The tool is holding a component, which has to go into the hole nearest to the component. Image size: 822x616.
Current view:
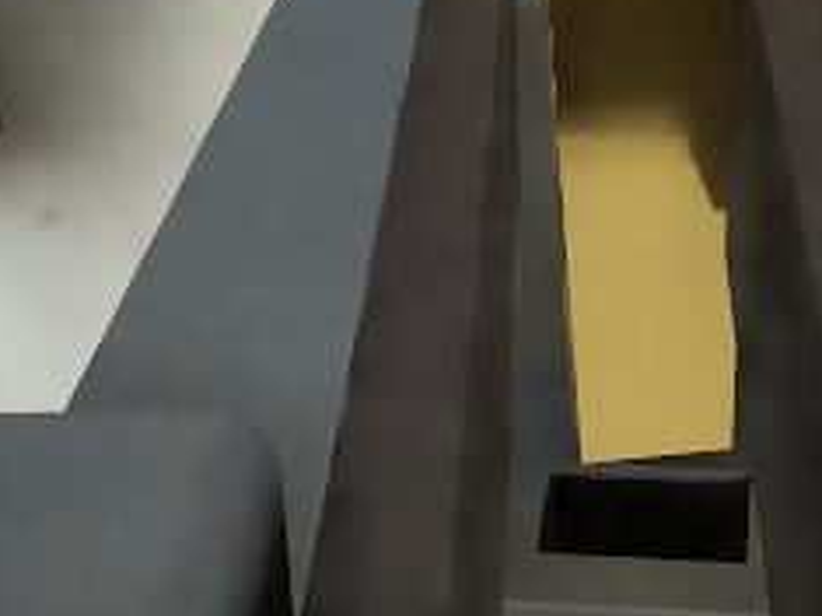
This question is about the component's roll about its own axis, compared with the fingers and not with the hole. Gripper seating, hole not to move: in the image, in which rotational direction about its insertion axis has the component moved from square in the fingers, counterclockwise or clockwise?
Counterclockwise
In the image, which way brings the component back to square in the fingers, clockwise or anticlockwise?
clockwise
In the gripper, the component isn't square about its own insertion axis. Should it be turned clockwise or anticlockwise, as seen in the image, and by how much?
clockwise, 8°
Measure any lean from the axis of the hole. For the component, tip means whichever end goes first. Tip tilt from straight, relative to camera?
8° toward the camera.
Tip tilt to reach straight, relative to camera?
8° away from the camera.
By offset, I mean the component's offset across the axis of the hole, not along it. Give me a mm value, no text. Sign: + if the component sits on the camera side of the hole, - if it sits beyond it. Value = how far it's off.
-4.4
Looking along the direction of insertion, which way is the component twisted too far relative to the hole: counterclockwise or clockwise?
counterclockwise
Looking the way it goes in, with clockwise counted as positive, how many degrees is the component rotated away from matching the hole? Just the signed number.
-14
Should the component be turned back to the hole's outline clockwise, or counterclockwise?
clockwise
